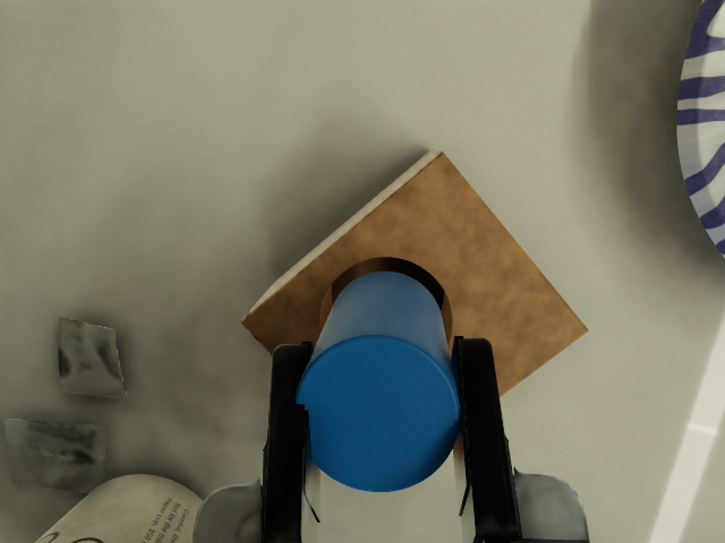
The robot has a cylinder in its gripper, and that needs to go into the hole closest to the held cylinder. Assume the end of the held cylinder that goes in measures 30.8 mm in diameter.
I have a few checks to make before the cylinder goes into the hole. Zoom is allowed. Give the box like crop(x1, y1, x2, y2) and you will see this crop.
crop(280, 200, 520, 440)
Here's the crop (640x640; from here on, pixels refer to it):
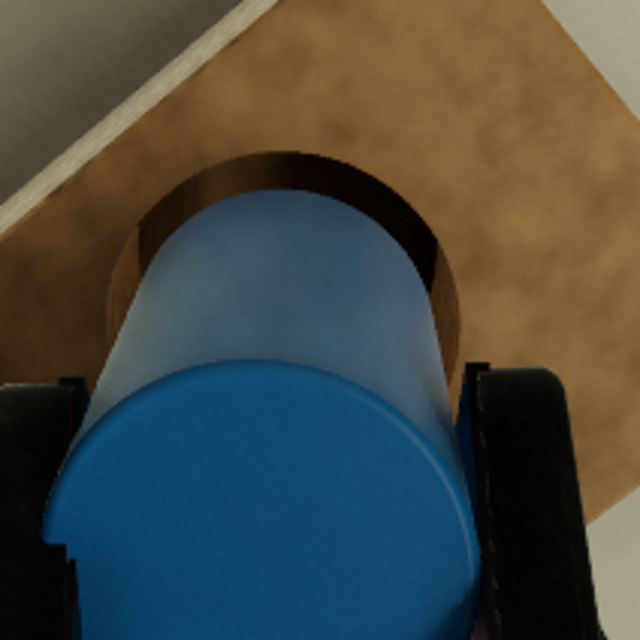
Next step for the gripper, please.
It's lined up and straight, so guide it straight in.
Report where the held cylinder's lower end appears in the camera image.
x=283, y=335
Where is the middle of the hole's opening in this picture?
x=282, y=326
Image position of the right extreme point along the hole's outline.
x=460, y=337
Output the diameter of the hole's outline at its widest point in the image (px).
355 px
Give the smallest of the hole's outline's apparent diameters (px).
340 px
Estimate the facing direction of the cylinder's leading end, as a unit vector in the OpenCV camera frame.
[0.05, -0.18, 0.98]
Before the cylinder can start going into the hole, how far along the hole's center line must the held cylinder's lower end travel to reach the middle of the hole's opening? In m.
0.0049 m
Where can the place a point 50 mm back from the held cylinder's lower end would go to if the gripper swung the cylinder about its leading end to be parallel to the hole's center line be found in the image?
x=272, y=522
